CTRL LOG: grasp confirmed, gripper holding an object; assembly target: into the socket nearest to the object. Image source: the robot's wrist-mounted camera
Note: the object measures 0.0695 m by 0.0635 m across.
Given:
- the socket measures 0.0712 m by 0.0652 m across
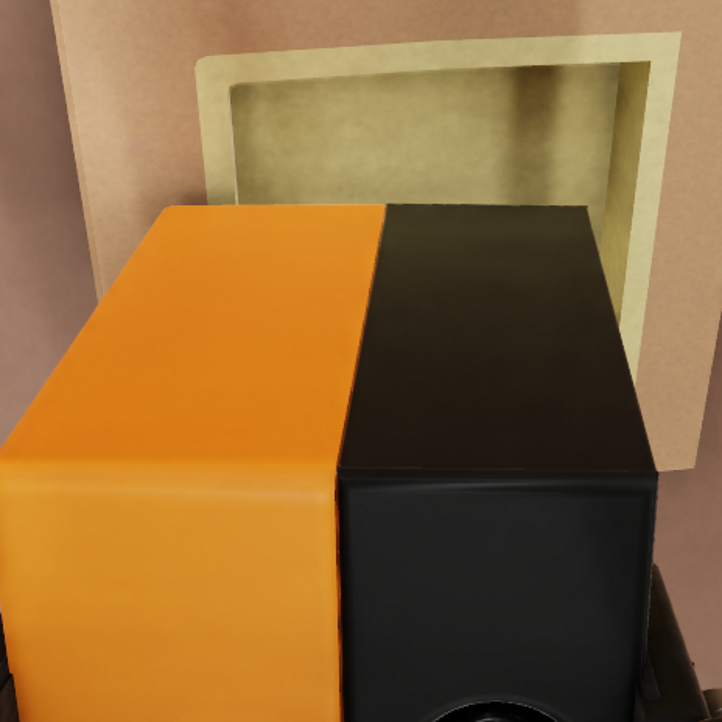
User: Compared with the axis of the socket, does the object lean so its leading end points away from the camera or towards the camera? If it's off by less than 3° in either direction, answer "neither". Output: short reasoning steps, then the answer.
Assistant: Leading end at (378, 405)
50 mm back along its center line: (351, 598)
If it were straight, that would be at (420, 664)
The difference has a component of 66.7 px towards the camera
At about 5.28 px/mm, that's 66.7 / 5.28 = 12.6 mm
Its rear end leans asin(12.6 / 50) = 15° that way, so its leading end points away from the camera
So: Away
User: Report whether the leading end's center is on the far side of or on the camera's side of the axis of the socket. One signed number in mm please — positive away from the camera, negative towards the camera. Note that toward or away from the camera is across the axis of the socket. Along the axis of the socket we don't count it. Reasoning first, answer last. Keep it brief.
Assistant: Leading end at (378, 405), socket at (439, 261)
Gap along the axis ≈ 18.7 mm
Pushed straight in, it lands at (366, 333)
Its miss has a component of 54.9 px away from the camera
Scale that way ≈ 4.73 px/mm
Offset = 54.9 / 4.73 = 11.6 mm
So: 11.6
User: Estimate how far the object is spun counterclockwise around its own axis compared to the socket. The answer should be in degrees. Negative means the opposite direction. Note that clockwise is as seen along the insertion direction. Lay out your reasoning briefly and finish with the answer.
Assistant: Across its leading end, its midline runs from (180, 402) to (577, 408)
Matched to the socket, that would run from (180, 403) to (577, 407)
So it's rolled about 0°
So: 0
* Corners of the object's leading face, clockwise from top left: (166, 197), (587, 203), (568, 590), (193, 584)
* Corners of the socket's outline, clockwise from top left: (225, 79), (651, 58), (609, 407), (255, 438)
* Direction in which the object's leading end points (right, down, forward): [0.01, -0.34, 0.94]
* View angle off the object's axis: 28°
